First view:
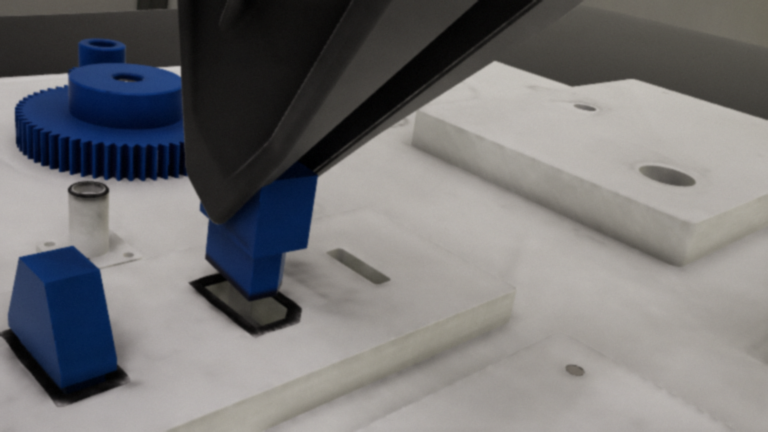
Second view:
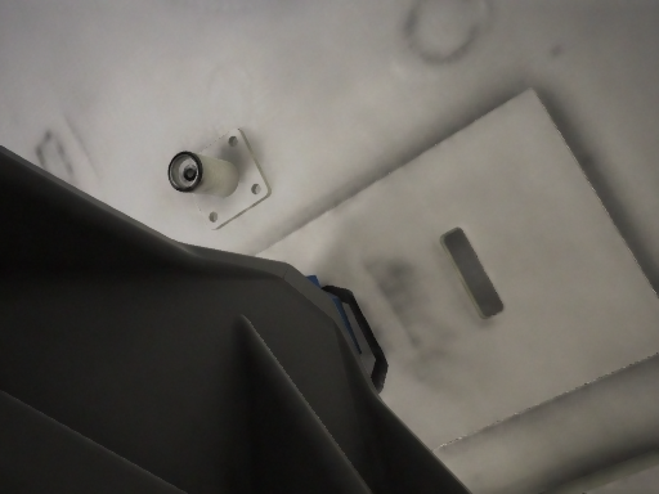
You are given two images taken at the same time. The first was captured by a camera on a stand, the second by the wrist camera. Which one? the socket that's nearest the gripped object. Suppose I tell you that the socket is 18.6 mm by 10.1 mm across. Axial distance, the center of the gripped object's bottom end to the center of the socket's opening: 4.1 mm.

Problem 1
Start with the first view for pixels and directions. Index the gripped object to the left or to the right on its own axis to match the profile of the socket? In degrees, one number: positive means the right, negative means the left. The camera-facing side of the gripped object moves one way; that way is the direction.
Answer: 4.9
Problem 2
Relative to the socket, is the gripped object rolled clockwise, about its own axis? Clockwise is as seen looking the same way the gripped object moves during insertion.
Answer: yes
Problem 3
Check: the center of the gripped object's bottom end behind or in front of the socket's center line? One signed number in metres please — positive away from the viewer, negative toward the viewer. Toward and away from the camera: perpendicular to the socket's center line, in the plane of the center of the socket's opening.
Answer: 0.0021
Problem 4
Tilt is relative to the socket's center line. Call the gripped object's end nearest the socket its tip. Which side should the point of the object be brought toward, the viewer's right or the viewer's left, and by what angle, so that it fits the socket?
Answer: The viewer's right, 1.8°
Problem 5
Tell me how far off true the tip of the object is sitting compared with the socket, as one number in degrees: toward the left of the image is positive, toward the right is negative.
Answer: 1.8°
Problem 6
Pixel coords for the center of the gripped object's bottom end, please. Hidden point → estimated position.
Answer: (246, 275)
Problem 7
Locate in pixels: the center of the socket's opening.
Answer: (249, 298)
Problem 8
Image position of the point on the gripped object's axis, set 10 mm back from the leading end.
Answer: (252, 229)
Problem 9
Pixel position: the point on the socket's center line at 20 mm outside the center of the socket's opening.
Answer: (257, 205)
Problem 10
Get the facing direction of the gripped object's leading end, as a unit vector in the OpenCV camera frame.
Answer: [-0.17, 0.90, 0.40]
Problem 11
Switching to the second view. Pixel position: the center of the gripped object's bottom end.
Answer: (330, 333)
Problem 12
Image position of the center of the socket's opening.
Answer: (340, 342)
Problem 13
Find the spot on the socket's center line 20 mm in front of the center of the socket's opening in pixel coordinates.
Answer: (296, 357)
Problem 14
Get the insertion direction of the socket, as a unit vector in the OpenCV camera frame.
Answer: [0.39, 0.01, 0.92]
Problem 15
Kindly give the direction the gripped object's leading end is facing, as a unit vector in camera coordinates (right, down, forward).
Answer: [0.36, -0.01, 0.93]
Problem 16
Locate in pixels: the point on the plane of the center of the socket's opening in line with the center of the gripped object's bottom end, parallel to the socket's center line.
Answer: (338, 331)
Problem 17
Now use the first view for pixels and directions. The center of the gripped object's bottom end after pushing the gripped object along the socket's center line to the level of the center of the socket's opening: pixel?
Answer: (245, 293)
